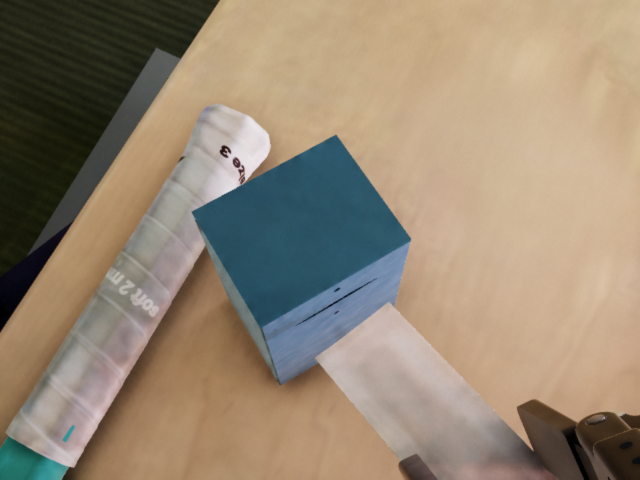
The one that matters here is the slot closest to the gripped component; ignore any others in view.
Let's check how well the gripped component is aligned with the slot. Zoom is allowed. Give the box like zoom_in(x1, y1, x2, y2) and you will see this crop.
zoom_in(210, 140, 530, 460)
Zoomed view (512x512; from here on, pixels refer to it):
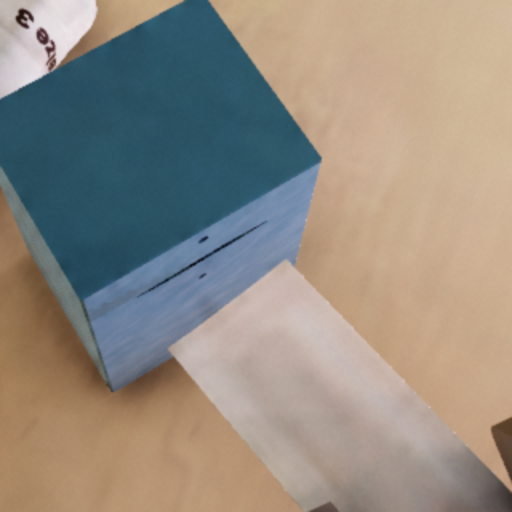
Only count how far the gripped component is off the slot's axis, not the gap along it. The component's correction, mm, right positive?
0.8 mm
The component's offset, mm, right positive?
-0.8 mm
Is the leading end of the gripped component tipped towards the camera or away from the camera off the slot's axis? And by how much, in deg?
11.9 degrees away
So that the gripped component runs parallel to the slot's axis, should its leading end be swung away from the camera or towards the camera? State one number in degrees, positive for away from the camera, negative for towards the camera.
-11.9
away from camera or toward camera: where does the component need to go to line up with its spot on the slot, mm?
away from camera, 3.0 mm
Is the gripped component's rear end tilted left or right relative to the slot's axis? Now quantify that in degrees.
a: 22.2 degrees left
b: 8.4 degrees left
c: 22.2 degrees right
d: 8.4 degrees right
d
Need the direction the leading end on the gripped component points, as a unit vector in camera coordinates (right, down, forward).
[-0.59, -0.62, 0.52]
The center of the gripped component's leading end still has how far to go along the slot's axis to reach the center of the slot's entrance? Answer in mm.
13.3 mm
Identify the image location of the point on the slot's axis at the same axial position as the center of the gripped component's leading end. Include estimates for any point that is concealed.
(232, 304)
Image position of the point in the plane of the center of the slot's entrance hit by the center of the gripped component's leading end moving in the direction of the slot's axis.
(198, 257)
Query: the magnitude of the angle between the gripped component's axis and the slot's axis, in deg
14.5
